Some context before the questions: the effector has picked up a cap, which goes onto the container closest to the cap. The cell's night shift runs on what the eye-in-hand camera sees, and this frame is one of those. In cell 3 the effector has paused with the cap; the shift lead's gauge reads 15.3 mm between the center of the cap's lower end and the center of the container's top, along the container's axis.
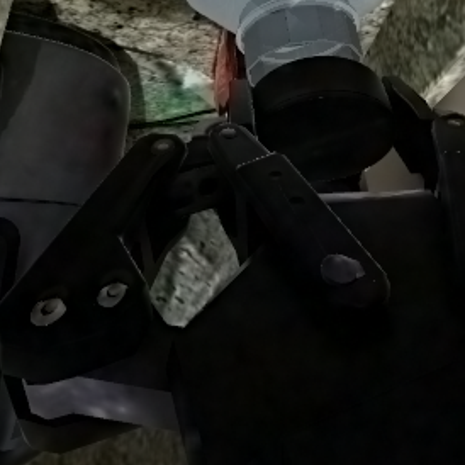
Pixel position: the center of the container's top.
[304, 71]
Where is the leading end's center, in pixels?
[315, 104]
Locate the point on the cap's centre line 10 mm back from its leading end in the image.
[319, 124]
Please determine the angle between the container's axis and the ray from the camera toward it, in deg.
63°
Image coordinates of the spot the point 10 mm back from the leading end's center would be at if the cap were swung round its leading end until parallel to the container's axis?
[320, 128]
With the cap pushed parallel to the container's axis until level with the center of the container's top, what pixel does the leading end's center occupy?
[309, 70]
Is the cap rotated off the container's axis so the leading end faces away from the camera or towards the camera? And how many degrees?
away, 16°
